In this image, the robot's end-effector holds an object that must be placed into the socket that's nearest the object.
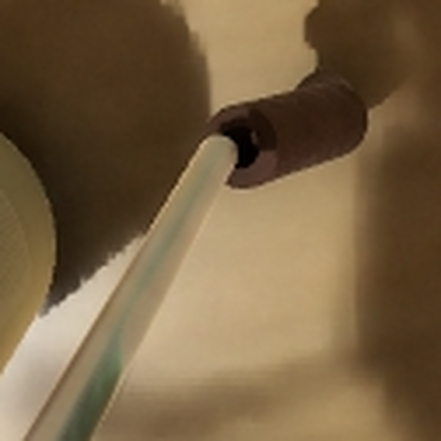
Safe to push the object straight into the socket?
No. Swing the object's rear end 15.5 degrees toward the top of the picture and 12.1 degrees further from the camera, pivoting on its leading end. Then slide it straight in.
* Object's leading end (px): (218, 153)
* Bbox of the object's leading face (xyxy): [199, 134, 238, 172]
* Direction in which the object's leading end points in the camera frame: [0.34, -0.41, 0.85]
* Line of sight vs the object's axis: 22.0 degrees
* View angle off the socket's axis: 27.0 degrees
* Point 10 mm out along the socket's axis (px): (208, 156)
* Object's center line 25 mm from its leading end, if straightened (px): (132, 178)
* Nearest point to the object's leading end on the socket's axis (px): (220, 152)
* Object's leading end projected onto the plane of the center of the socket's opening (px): (238, 147)
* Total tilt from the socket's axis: 19.6 degrees
